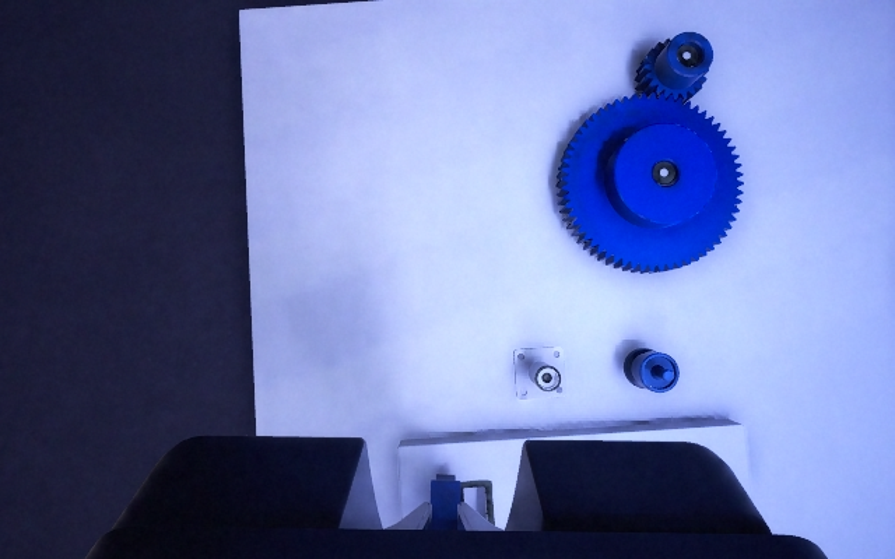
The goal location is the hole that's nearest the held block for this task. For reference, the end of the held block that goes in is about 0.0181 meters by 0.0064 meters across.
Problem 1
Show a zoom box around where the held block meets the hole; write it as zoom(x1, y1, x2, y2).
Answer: zoom(380, 389, 550, 559)
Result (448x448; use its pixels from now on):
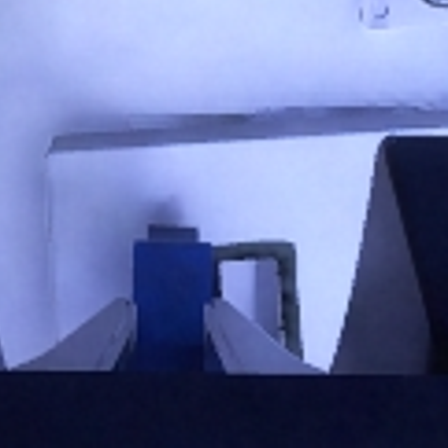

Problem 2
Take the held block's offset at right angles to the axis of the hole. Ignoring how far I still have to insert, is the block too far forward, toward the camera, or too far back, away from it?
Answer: It's too far forward.

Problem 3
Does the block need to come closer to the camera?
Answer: No.

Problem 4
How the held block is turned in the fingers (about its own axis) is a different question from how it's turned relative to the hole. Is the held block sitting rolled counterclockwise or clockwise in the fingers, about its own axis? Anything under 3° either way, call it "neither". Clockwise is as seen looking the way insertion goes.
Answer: neither

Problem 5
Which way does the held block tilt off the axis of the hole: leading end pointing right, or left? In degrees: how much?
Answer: left, 1°

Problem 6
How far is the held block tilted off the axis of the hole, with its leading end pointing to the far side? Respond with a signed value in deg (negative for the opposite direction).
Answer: 0

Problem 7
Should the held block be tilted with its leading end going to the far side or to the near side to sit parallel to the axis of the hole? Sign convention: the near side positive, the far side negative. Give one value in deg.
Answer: 0

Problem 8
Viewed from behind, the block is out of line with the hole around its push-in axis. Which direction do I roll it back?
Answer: Counterclockwise

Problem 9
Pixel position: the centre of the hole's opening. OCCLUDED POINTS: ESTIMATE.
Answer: (254, 337)

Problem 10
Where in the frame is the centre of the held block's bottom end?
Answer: (170, 299)

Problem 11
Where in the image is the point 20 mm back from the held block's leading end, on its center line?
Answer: (169, 367)

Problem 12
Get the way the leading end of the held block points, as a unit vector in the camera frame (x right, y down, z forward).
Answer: [0.00, 0.06, 1.00]

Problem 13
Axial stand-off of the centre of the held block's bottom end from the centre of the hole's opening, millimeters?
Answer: 0.7 mm

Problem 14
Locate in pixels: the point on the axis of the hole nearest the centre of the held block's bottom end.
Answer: (254, 339)

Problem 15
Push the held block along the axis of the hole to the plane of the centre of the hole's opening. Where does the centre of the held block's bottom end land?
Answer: (170, 297)

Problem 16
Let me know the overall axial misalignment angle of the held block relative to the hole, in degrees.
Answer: 1°
